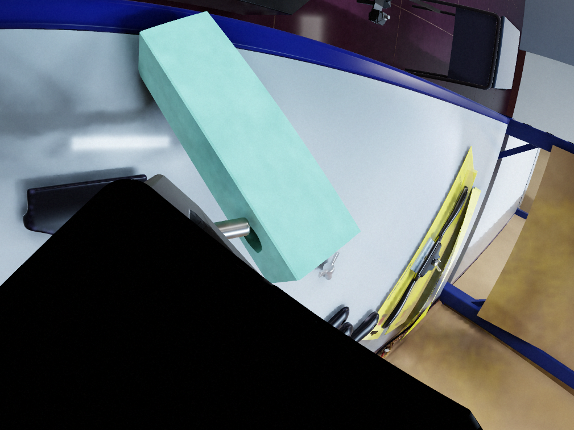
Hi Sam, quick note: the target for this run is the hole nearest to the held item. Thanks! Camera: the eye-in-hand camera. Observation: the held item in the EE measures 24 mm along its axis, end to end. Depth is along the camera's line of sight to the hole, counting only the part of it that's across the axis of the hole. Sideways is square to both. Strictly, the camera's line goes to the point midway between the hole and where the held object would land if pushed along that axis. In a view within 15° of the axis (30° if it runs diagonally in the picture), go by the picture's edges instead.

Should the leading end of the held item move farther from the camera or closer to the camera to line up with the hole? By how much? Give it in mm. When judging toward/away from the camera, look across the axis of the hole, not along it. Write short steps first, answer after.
Leading end at (247, 226), hole at (250, 236)
Gap along the axis ≈ 1.2 mm
Pushed straight in, it lands at (251, 223)
Its miss has a component of 7.4 px closer to the camera
Scale that way ≈ 1.28 px/mm
Offset = 7.4 / 1.28 = 5.8 mm
=> 5.8 mm farther
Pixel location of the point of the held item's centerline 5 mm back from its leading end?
(229, 229)
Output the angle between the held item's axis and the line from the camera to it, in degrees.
69
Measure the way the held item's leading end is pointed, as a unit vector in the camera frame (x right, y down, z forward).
[0.93, -0.13, 0.34]
